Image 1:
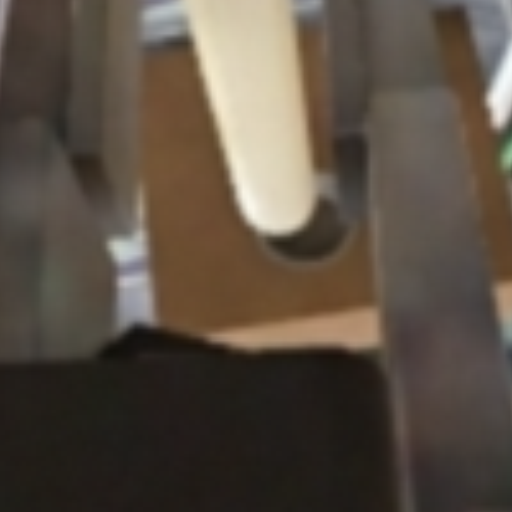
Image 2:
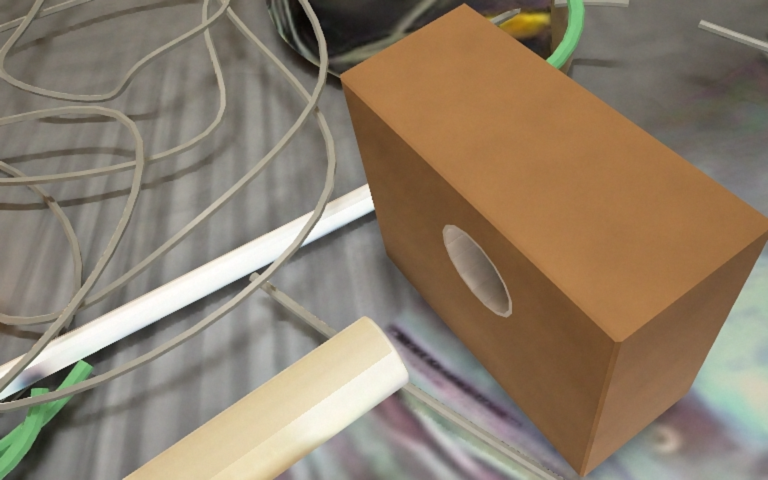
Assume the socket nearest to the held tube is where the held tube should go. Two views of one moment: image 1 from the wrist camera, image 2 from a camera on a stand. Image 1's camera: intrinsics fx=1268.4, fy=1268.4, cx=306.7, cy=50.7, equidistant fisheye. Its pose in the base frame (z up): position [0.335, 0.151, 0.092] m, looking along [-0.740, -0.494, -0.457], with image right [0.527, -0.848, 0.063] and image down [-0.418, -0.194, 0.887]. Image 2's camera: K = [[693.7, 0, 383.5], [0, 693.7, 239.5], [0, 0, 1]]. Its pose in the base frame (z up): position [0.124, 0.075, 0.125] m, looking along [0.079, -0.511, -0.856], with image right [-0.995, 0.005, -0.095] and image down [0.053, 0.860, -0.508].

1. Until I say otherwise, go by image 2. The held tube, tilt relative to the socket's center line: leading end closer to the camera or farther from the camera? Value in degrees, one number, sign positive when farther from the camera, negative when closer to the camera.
0

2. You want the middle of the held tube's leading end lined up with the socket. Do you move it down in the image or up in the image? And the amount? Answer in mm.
up, 3 mm

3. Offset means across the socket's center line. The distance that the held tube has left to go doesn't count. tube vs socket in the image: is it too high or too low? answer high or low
low

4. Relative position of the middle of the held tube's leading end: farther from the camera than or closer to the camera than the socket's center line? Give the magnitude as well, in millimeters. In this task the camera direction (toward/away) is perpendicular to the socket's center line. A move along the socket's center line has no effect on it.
closer, 6 mm

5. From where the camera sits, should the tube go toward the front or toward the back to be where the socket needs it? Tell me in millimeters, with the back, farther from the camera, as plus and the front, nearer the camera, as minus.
+6 mm

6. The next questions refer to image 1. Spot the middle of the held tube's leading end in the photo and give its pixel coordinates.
(278, 199)

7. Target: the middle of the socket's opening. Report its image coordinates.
(305, 217)

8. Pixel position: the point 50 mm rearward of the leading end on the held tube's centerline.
(256, 93)

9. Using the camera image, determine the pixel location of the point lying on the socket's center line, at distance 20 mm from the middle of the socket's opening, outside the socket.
(300, 184)

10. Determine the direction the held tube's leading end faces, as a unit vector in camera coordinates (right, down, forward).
[0.05, 0.45, 0.89]

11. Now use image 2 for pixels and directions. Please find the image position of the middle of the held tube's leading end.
(388, 347)

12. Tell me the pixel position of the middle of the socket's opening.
(476, 271)

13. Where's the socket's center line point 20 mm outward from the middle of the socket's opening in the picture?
(396, 325)

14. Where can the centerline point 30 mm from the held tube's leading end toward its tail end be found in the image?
(250, 443)

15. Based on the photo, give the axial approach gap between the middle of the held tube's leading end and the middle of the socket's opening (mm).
25 mm

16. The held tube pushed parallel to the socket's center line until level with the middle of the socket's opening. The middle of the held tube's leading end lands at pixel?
(491, 276)

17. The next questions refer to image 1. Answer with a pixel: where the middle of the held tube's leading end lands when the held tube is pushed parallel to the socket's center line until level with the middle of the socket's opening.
(286, 239)
